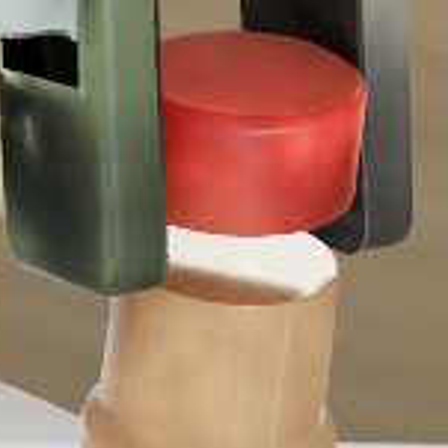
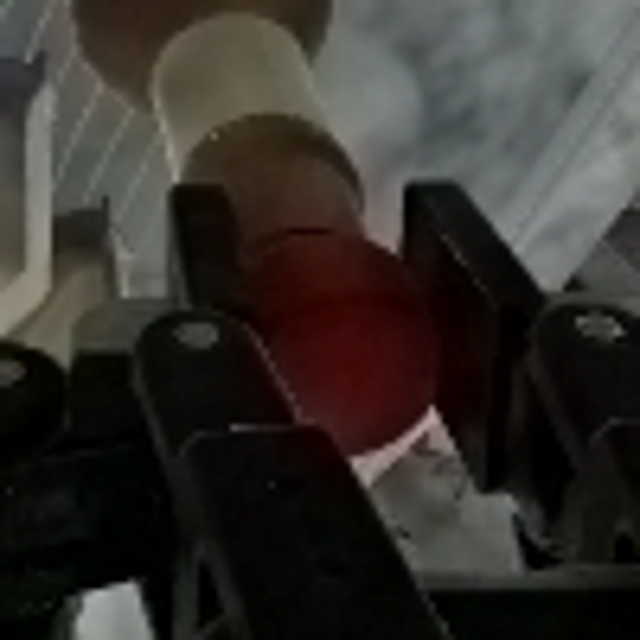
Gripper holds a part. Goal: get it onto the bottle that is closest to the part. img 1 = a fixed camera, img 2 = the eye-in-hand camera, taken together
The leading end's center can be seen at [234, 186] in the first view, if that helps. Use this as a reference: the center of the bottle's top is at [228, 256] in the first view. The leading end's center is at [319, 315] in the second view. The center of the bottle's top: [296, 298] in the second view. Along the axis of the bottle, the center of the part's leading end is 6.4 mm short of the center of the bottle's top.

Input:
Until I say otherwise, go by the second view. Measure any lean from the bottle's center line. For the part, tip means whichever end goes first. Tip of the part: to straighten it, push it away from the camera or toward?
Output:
Toward

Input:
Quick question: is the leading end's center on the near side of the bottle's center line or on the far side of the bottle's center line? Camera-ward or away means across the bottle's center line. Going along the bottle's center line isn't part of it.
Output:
near side

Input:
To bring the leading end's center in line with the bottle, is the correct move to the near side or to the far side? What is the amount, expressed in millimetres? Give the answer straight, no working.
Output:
2.0 mm to the far side

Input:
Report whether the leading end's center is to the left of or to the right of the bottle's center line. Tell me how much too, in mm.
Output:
2.1 mm right

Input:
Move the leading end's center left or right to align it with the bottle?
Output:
left

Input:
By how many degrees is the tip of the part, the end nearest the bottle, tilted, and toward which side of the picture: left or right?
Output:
1.6° to the right
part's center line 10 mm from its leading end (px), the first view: [239, 94]
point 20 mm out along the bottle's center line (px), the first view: [248, 73]
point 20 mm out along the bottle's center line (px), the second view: [329, 411]
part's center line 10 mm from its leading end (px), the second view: [333, 370]
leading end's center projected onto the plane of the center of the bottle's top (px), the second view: [309, 282]
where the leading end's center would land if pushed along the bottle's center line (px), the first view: [227, 244]
